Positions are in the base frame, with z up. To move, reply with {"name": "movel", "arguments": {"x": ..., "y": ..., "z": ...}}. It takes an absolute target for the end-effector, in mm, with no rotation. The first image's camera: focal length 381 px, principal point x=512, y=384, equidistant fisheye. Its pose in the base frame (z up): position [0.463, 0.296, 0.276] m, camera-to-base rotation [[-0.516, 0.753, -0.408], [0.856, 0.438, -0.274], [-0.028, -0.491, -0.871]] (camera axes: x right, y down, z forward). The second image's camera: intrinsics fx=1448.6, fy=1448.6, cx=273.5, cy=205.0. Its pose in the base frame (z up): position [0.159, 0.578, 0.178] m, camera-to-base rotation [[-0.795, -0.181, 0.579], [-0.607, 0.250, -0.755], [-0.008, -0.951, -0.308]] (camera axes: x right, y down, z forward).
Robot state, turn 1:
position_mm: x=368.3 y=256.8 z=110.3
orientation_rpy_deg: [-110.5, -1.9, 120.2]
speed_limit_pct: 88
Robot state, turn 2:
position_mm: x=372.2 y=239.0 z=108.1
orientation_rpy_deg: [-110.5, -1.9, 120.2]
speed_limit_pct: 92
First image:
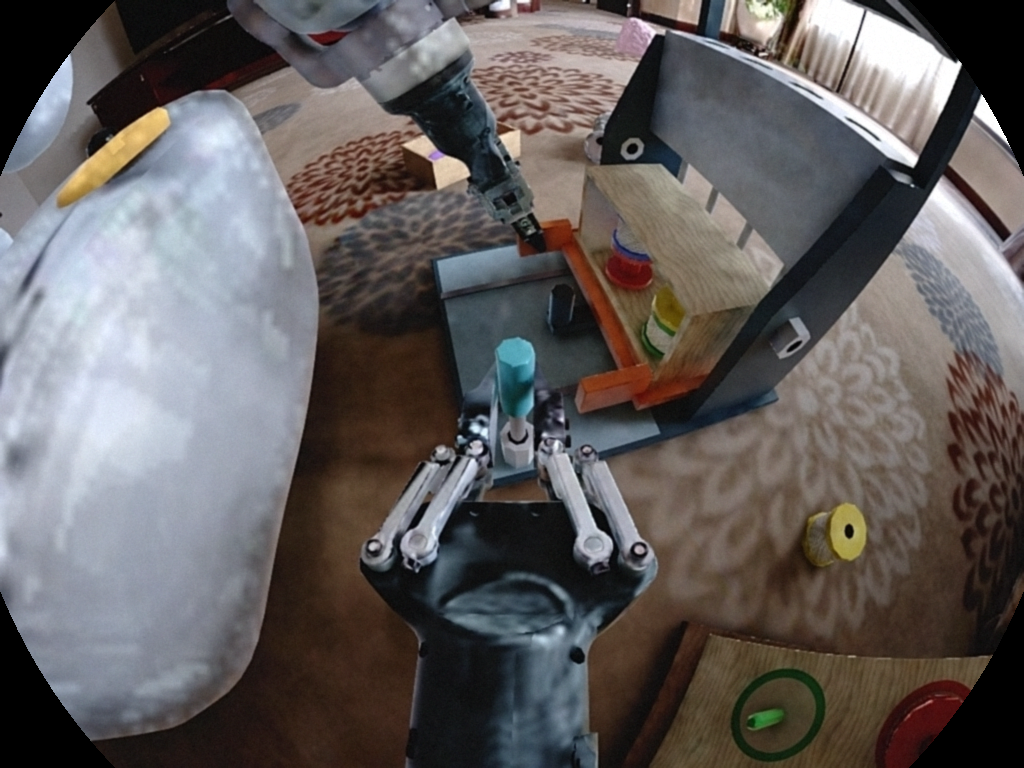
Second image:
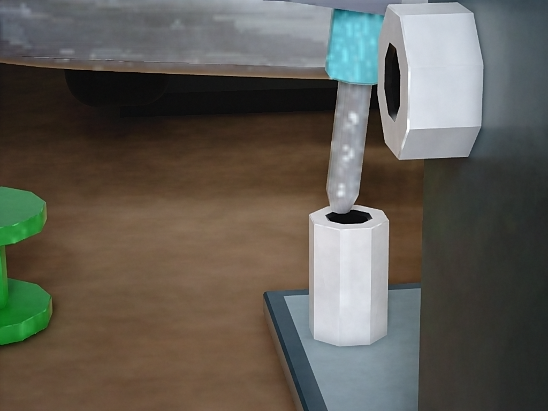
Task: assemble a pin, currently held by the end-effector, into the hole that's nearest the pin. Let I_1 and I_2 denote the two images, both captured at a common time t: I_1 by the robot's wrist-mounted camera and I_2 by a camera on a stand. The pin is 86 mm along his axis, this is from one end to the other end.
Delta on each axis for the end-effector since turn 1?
x=3.9 y=-17.8 z=-2.2

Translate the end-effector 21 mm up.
{"name": "movel", "arguments": {"x": 372.2, "y": 239.0, "z": 129.1}}
